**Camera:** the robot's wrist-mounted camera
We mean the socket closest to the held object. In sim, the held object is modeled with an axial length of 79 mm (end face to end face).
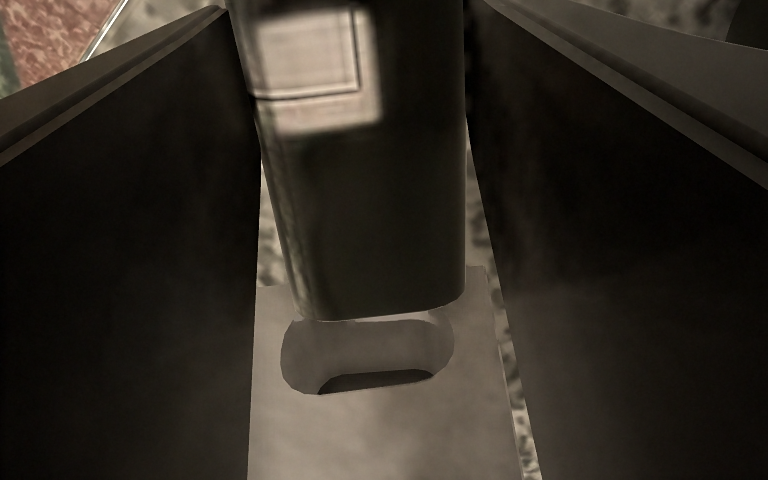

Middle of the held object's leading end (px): x=379, y=292
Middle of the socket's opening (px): x=366, y=343
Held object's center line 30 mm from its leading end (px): x=356, y=92
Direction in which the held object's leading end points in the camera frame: [0.08, 0.81, 0.58]
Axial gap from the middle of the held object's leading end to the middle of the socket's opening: 14.0 mm
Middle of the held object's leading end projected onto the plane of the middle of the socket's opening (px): x=387, y=337
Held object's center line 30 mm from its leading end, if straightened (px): x=355, y=144
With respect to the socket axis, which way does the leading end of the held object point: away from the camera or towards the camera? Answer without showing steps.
Towards
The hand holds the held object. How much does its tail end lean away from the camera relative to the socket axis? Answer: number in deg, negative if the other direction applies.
19
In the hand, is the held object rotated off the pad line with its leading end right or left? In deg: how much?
Left, 1°
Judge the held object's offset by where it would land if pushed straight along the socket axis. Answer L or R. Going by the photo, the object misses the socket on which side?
R
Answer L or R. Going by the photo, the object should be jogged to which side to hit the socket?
L
